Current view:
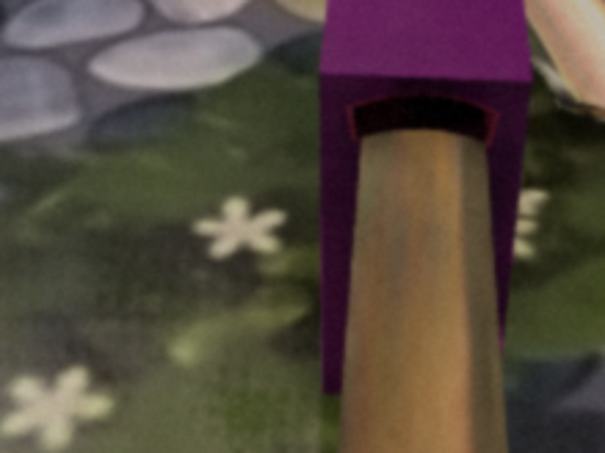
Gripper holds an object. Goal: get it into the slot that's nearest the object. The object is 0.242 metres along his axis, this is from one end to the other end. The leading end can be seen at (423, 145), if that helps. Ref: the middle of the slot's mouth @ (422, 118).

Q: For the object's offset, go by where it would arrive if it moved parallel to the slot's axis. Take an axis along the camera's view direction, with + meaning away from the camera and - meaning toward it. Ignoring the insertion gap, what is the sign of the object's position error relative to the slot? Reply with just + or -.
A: +
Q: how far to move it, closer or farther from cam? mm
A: closer, 2.8 mm
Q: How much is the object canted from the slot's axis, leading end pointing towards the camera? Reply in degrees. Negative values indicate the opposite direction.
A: -5.0
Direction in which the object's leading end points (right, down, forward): [-0.03, -0.56, 0.83]
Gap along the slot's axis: 4.6 mm
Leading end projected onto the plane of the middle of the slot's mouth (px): (423, 130)
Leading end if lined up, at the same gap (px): (422, 132)
